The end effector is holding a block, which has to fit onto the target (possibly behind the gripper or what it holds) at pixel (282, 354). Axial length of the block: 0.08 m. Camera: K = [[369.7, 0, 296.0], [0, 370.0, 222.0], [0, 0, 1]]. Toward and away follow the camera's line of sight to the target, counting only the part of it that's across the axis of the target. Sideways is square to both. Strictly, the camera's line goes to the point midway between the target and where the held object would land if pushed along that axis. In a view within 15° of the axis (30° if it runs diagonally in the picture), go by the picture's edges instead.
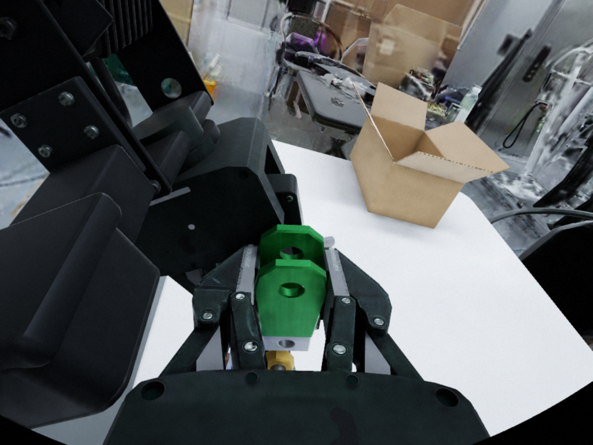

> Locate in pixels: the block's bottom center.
(285, 335)
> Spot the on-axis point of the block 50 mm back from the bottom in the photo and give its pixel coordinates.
(289, 285)
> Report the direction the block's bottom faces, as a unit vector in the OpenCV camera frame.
[-0.06, 0.69, 0.72]
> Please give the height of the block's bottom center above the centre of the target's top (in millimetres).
15.7 mm
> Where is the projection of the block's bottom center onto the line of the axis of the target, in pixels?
(289, 338)
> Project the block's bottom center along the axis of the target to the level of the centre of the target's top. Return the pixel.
(278, 350)
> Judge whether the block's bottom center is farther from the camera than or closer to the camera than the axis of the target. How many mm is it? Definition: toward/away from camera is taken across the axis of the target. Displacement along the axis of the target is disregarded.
Farther, 0.9 mm
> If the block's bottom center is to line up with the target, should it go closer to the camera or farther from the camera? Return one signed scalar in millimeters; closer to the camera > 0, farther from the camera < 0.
0.9
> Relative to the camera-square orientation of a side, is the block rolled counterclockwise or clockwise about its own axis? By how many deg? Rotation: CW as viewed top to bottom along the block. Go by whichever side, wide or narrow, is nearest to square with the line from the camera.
Counterclockwise, 3.6°
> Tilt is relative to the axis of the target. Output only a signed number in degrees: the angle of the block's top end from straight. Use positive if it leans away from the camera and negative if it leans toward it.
-15.0
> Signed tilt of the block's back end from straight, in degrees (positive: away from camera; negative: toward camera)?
-15.0°
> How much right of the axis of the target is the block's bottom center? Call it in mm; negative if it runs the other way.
-3.1
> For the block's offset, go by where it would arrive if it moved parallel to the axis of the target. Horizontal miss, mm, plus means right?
-3.1 mm
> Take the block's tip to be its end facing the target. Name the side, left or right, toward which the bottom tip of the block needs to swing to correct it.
left
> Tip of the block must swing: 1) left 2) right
1
